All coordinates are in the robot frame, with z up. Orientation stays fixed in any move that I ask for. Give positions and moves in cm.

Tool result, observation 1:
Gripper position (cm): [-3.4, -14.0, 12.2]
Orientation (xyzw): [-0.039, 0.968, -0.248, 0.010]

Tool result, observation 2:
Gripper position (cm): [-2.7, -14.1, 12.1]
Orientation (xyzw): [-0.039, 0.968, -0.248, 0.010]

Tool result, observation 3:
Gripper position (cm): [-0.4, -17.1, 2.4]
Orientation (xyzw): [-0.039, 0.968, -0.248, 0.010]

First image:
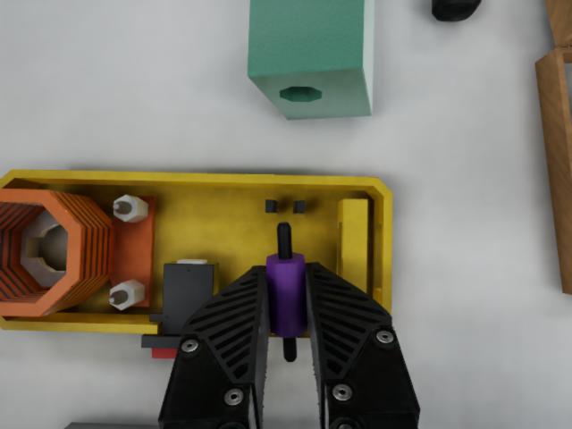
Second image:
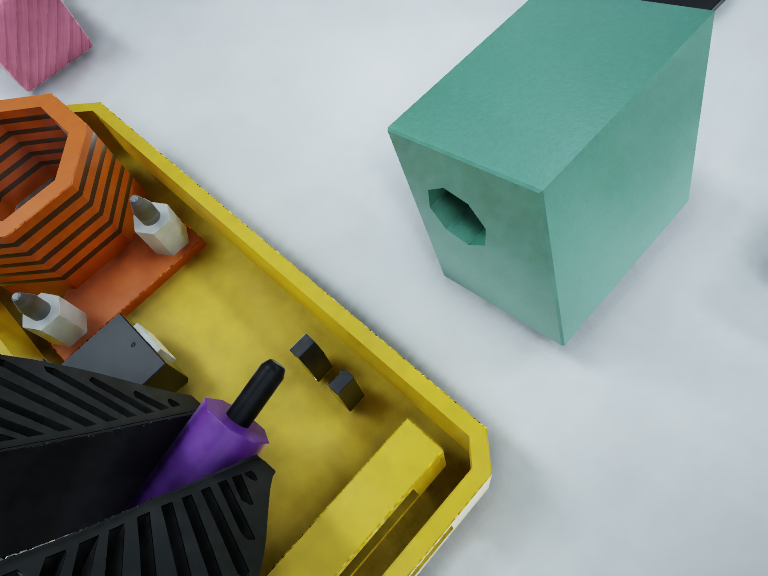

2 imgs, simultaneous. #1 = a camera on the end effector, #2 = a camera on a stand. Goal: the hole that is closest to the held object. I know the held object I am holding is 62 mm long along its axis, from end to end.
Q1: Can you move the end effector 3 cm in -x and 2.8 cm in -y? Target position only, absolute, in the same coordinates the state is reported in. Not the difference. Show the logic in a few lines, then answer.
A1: Now at [-0.4, -17.1, 2.4]
Move by [-3.0, -2.8, 0.0]
x: -0.4 - 3.0 = -3.4
y: -17.1 - 2.8 = -19.9
z: 2.4 + 0.0 = 2.4
So: [-3.4, -19.9, 2.4]
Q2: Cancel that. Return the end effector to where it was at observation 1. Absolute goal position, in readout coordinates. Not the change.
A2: [-3.4, -14.0, 12.2]
